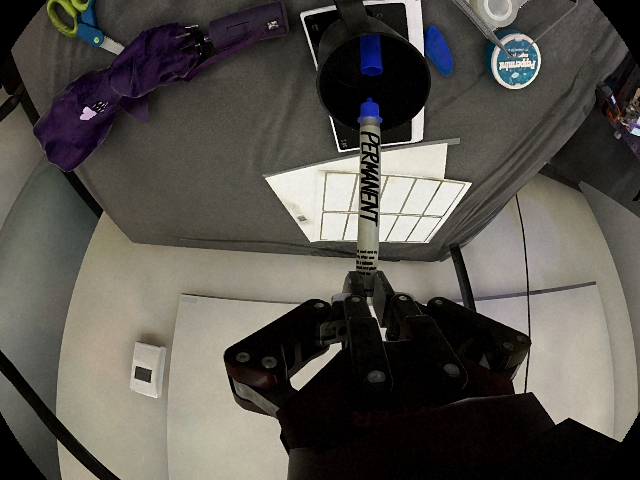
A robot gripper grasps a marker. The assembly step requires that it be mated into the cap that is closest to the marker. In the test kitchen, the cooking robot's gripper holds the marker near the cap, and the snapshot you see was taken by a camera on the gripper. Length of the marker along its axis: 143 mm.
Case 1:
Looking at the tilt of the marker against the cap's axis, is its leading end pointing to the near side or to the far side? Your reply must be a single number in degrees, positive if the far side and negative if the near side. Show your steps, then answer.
If it were straight, the marker would be seen about 69° from end-on
It's seen about 59° from end-on
Its back end leans 69 - 59 = 10° to the near side, so its leading end points to the far side
=> 10
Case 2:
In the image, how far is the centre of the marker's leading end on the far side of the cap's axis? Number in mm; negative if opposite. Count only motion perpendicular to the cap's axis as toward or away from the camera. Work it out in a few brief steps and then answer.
Leading end at [369, 97], cap at [371, 71]
Gap along the axis ≈ 28.2 mm
Pushed straight in, it lands at [368, 65]
Its miss has a component of 5.6 px to the near side
Scale that way ≈ 0.55 px/mm
Offset = 5.6 / 0.55 = 10.2 mm
=> -10.2
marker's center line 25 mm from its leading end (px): [369, 126]
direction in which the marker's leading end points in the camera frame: [0.04, -1.00, -0.04]
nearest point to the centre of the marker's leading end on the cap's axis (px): [372, 101]
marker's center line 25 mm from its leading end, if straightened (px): [369, 128]
